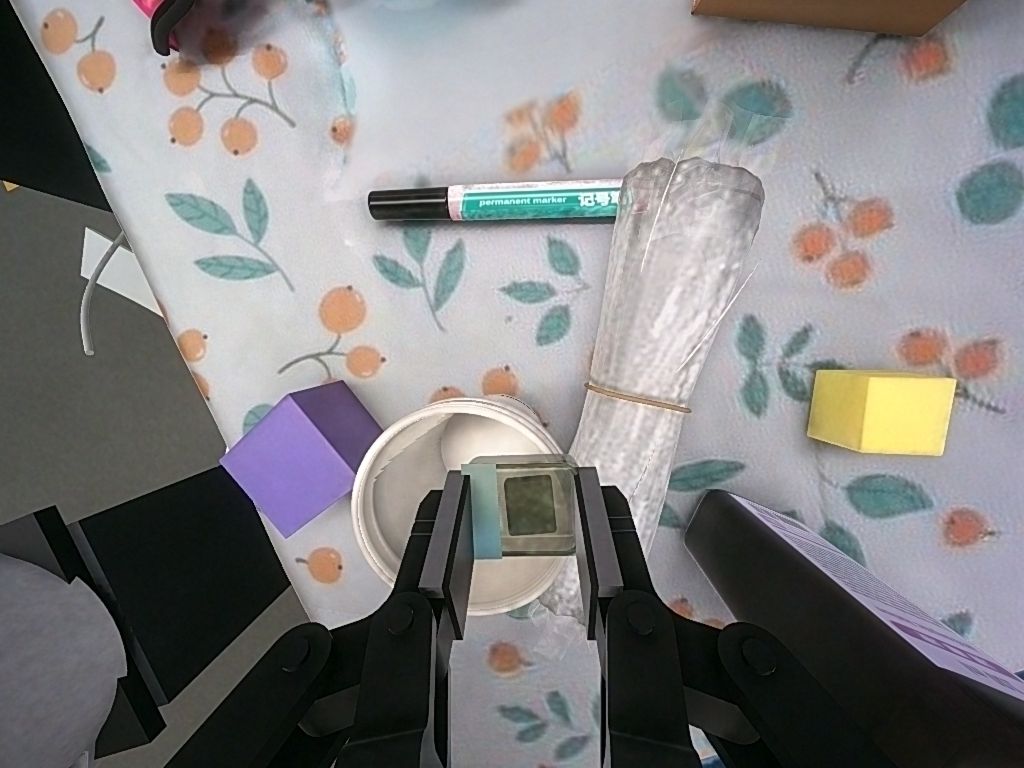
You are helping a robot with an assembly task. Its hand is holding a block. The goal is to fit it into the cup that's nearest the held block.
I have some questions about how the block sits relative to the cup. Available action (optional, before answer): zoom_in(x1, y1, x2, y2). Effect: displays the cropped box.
zoom_in(230, 170, 750, 690)
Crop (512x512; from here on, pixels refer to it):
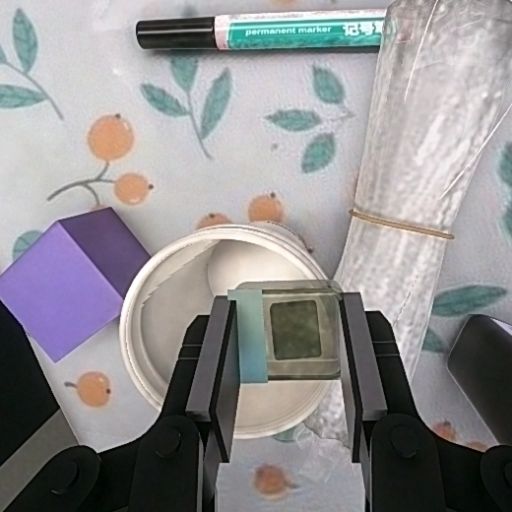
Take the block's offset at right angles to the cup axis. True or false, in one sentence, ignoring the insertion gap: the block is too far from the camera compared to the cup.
False, it is not too far from the camera.
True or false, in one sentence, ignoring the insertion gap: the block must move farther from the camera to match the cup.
True, it must move farther from the camera.
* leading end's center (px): (290, 320)
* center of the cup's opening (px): (228, 340)
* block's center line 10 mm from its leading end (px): (288, 330)
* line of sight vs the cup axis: 28°
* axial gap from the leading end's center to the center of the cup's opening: 3 mm
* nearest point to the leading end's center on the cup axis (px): (226, 344)
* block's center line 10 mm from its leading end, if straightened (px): (288, 333)
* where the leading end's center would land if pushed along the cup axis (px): (290, 316)
